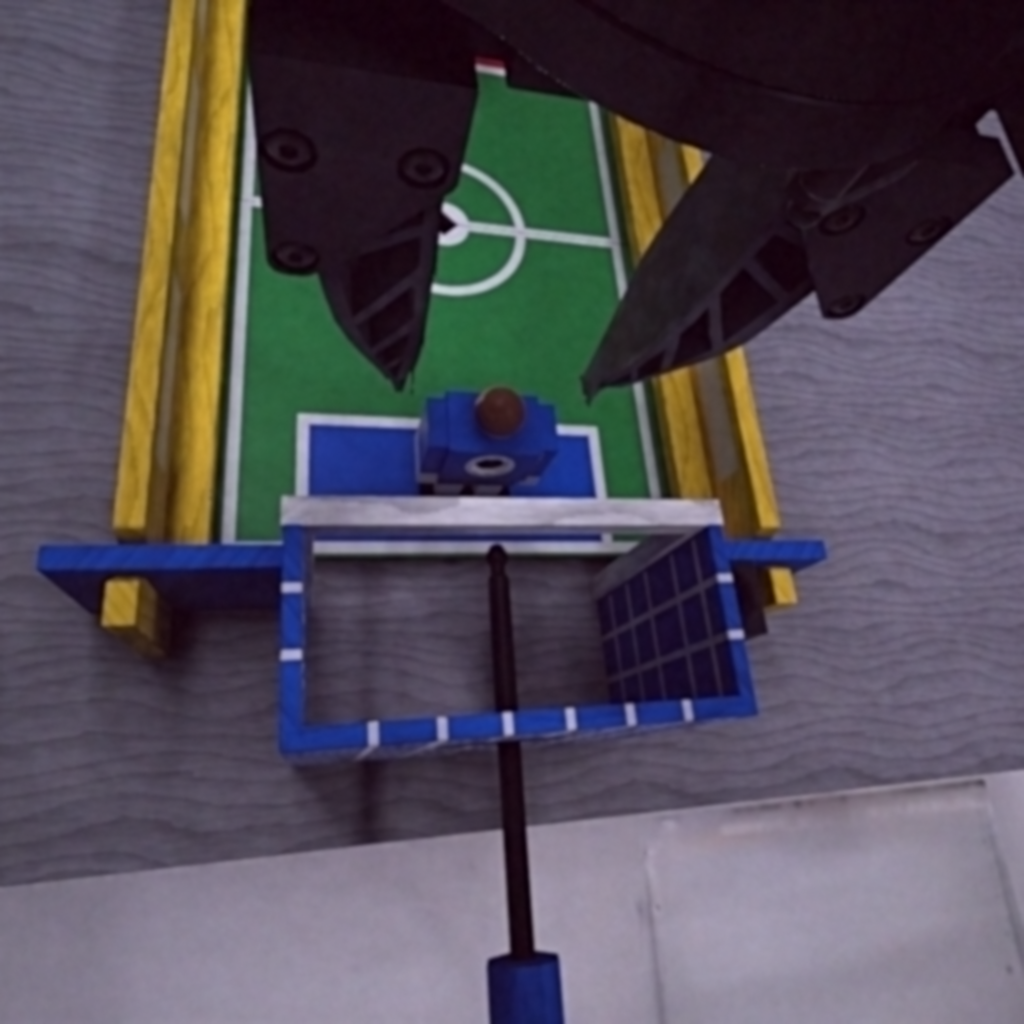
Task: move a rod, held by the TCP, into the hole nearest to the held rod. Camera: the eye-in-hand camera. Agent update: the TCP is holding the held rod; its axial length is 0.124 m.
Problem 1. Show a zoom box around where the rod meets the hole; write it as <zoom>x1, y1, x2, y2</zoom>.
<zoom>350, 410, 620, 680</zoom>
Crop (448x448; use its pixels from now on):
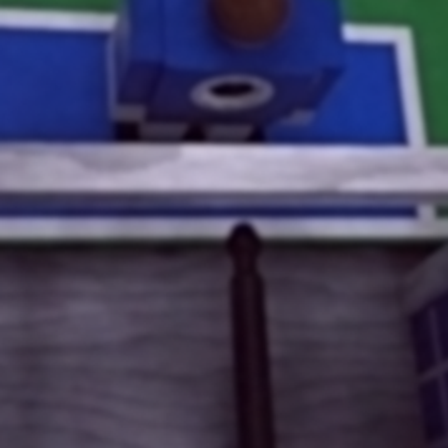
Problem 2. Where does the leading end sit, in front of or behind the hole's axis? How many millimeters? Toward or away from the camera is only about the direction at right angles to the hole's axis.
In front, 1.5 mm
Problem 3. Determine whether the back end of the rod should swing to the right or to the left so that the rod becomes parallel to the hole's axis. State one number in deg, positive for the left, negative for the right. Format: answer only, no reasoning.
-0.7
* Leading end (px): (242, 223)
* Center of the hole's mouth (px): (231, 93)
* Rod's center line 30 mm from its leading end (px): (256, 439)
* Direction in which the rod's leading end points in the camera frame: [-0.07, -0.93, 0.35]
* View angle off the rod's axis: 71.9°
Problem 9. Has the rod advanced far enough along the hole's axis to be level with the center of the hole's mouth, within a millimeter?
No
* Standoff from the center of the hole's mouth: 20.5 mm
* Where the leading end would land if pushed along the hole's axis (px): (231, 89)
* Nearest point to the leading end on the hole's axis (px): (242, 226)
